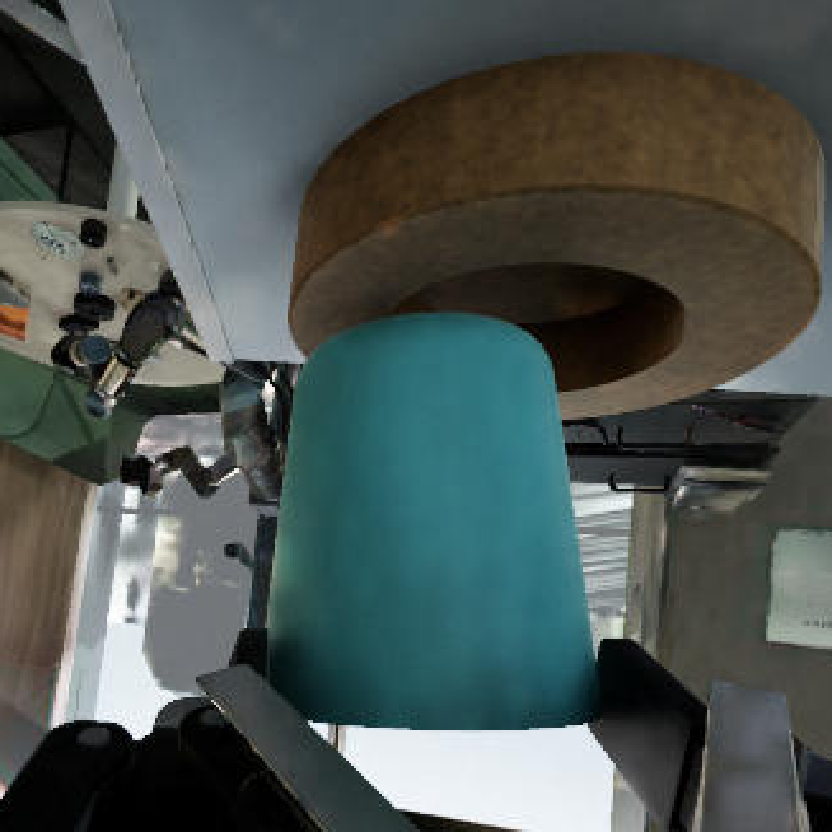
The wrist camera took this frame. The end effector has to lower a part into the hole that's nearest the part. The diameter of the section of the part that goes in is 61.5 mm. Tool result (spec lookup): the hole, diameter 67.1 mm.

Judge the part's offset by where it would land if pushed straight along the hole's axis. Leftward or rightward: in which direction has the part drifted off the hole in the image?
Leftward
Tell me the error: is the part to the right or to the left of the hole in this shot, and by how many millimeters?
To the left, 23.7 millimeters
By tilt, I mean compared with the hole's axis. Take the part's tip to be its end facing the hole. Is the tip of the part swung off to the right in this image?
No.
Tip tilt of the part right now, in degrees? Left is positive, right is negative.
+5°
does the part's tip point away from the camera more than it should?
no
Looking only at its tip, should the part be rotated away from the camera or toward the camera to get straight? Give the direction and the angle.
Away from the camera, 5°
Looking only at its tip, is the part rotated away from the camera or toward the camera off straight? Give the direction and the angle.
Toward the camera, 5°
